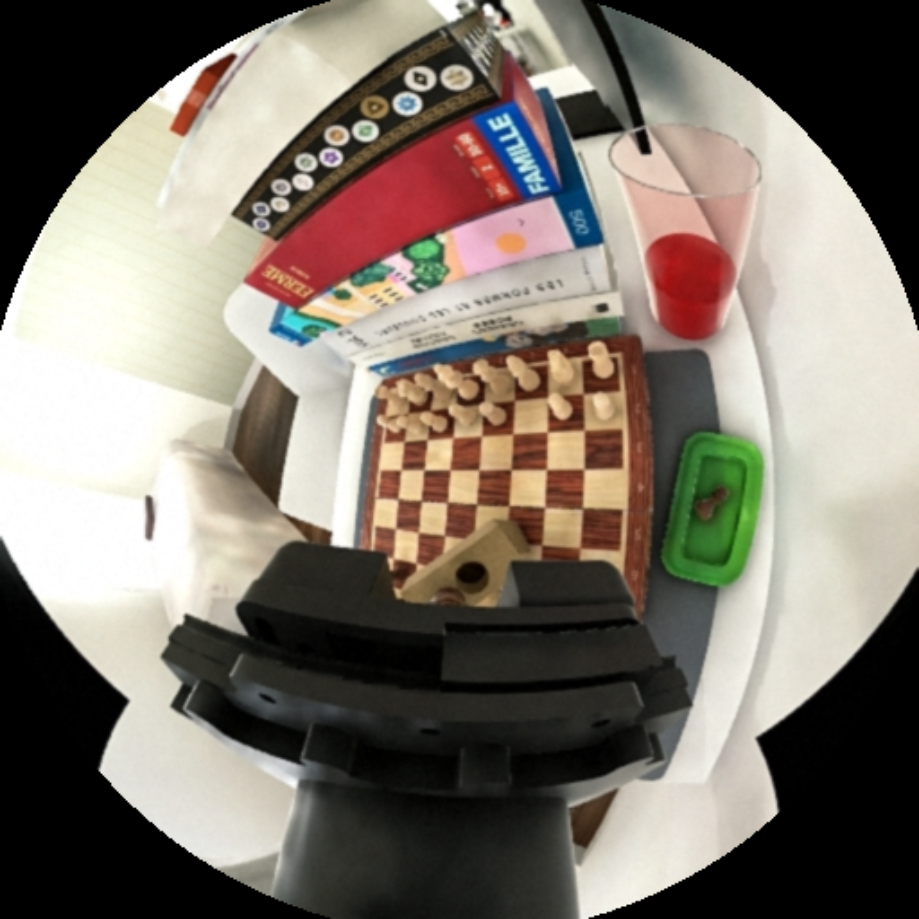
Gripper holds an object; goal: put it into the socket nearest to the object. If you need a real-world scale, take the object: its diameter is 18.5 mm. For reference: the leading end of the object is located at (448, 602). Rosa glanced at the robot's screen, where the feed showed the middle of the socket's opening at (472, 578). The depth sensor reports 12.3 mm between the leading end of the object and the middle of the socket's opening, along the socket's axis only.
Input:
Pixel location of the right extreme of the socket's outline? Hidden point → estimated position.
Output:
(489, 576)

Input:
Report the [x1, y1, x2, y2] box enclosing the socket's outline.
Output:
[455, 561, 489, 594]

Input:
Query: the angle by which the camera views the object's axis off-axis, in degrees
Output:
18.3 deg

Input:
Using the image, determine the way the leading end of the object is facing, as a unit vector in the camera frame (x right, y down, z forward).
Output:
[-0.01, 0.11, 0.99]

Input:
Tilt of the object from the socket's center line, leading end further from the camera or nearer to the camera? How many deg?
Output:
Can't tell exactly from this view: somewhere between 9.0 deg nearer and 42.0 deg further. I'd look again from closer, or from another side.

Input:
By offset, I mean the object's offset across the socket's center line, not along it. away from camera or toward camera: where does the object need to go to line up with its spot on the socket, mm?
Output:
toward camera, 9 mm

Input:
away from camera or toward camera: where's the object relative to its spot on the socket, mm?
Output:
away from camera, 9 mm

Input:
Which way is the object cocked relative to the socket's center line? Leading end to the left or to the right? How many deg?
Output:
Can't tell exactly from this view: probably between 38.0 deg left and 12.0 deg right. A closer look or another angle would help.
